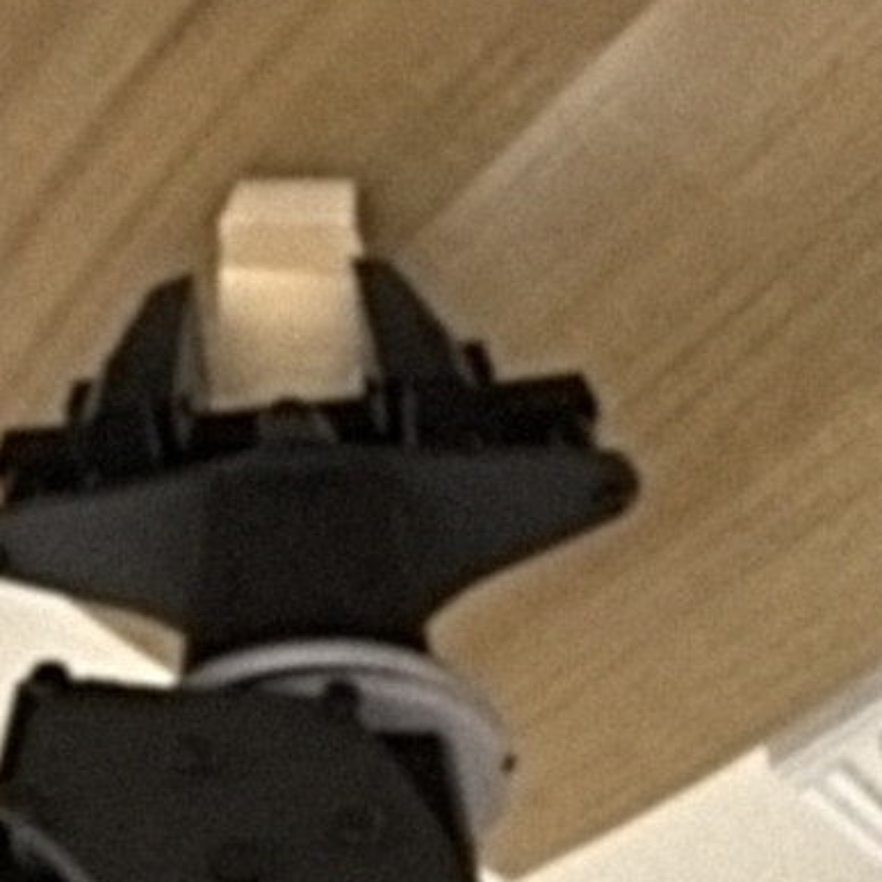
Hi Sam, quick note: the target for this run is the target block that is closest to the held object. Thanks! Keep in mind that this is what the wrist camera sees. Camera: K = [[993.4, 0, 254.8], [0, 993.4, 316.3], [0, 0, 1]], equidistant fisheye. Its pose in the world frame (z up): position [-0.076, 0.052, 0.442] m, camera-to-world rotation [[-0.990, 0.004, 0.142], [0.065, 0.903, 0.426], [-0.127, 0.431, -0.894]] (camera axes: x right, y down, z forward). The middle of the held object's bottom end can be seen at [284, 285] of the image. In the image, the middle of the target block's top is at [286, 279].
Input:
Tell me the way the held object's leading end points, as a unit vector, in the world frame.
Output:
[0.13, 0.01, -0.99]
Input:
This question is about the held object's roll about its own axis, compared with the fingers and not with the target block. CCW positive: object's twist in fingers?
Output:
-12°
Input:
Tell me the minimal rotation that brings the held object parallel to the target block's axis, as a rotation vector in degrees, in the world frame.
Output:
[-1, 8, 0]
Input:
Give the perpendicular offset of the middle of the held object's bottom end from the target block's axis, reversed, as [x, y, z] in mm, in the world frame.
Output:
[-0.2, 0.3, 0.0]
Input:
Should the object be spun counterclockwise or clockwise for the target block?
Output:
Counterclockwise
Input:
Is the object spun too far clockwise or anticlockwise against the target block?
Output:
clockwise
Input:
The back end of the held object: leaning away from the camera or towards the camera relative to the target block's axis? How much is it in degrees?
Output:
3° towards
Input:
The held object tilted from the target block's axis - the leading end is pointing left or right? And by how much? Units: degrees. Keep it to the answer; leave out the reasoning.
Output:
7° left
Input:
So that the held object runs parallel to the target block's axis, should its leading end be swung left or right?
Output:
Right
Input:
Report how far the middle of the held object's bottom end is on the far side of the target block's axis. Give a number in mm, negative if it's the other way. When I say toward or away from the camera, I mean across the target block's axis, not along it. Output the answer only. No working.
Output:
-0.2
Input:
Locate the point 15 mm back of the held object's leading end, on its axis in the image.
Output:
[286, 314]
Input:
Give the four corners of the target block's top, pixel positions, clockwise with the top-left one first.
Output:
[219, 219], [350, 219], [351, 337], [227, 335]
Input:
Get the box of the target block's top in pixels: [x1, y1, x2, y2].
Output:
[219, 219, 351, 337]
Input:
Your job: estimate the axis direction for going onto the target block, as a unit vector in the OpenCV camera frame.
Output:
[0.13, -0.43, 0.89]
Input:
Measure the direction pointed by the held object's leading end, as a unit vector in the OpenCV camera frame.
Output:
[0.00, -0.42, 0.91]
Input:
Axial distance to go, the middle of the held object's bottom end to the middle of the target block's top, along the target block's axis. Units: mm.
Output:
4.0 mm
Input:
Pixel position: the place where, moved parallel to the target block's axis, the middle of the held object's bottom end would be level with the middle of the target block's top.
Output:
[285, 278]
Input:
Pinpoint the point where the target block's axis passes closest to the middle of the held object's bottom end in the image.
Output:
[285, 286]
